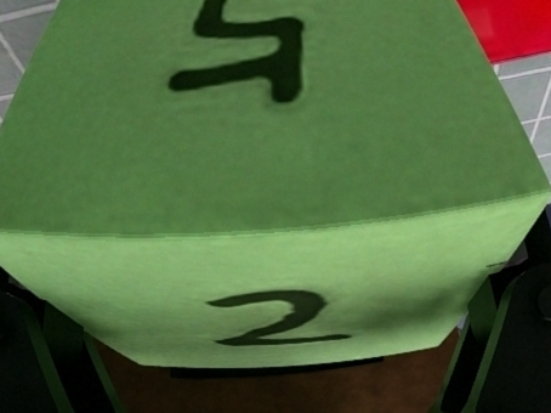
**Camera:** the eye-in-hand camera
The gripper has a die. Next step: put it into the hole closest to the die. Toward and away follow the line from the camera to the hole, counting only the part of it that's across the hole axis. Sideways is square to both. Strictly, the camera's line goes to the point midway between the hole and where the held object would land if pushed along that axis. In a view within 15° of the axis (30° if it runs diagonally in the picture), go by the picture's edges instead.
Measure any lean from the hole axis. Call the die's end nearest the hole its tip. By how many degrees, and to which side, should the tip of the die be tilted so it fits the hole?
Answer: 5° to the right
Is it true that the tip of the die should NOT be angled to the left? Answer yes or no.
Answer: yes
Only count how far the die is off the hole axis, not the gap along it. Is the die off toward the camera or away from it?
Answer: toward
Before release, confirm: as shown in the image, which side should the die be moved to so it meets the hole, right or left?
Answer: Left
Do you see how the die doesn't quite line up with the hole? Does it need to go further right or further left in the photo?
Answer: It needs to go further left.
